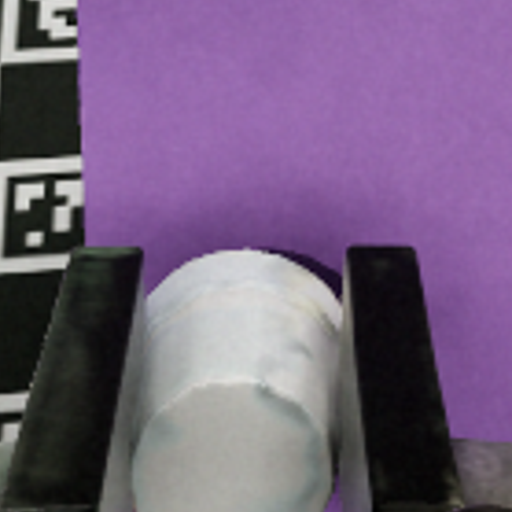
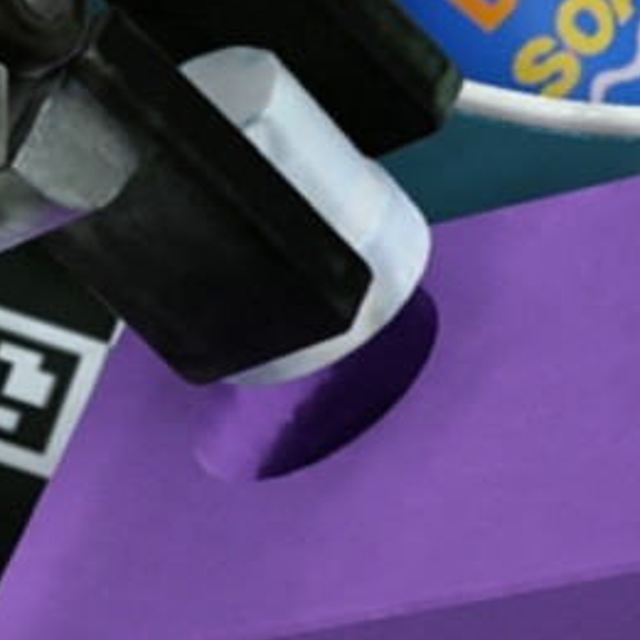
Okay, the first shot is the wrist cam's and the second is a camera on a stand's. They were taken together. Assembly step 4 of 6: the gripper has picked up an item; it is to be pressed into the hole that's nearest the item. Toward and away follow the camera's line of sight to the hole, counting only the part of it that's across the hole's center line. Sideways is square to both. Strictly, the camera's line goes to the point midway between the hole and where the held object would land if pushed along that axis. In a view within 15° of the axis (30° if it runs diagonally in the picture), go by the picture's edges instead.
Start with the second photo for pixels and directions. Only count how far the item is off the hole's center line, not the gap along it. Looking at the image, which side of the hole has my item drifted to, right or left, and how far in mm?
Right, 4.9 mm
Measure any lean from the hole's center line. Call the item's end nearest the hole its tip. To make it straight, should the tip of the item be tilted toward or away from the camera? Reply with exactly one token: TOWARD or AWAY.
TOWARD
